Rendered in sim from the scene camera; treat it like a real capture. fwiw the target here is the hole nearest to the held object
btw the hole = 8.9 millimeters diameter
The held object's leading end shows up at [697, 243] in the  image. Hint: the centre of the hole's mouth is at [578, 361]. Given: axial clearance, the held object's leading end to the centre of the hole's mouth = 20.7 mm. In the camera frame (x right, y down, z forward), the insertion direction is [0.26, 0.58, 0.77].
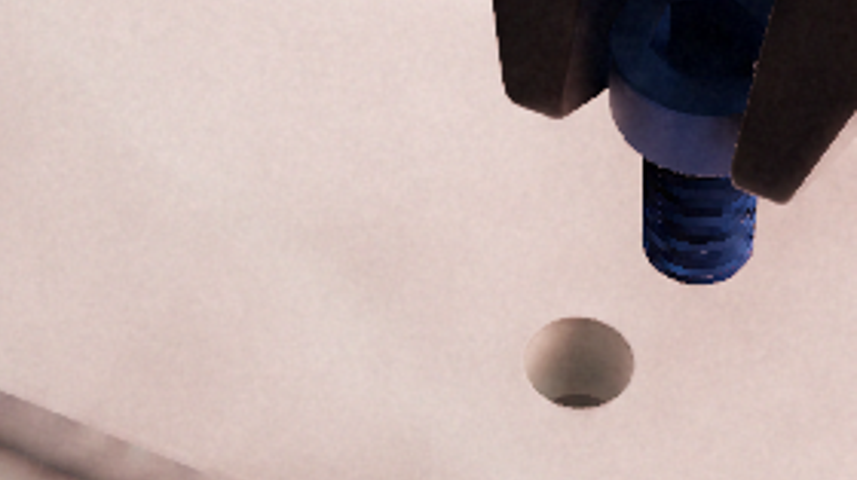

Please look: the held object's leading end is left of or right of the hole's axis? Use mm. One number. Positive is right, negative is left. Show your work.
Bottom at [697, 243], hole at [578, 361]
Gap along the axis ≈ 20.7 mm
Pushed straight in, it lands at [688, 374]
Its miss has a component of 110.5 px right
Scale that way ≈ 12.3 px/mm
Offset = 110.5 / 12.3 = 9.0 mm
Answer: 9.0

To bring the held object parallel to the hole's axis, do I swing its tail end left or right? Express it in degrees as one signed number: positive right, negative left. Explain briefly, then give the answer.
Bottom at [697, 243]
20 mm back along its center line: [707, 102]
If it were straight, that would be at [708, 90]
The difference has a component of 0.8 px left
At about 15.18 px/mm, that's 0.8 / 15.18 = 0.1 mm
Its tail end leans asin(0.1 / 20) = 0° that way
Answer: 0

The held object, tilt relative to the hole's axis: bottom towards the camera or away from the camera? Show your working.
If it were straight, the held object would be seen about 33° from end-on
It's seen about 30° from end-on
Its tail end leans 33 - 30 = 3° towards the camera, so its bottom points away from the camera
Answer: Away

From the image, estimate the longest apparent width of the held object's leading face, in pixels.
112 px

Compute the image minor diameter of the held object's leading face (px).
90 px

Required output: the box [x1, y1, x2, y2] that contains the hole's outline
[524, 317, 632, 406]

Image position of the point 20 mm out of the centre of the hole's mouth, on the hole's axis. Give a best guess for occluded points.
[576, 237]

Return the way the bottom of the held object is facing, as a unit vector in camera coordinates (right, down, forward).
[0.27, 0.54, 0.79]

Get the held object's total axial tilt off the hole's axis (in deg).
3°
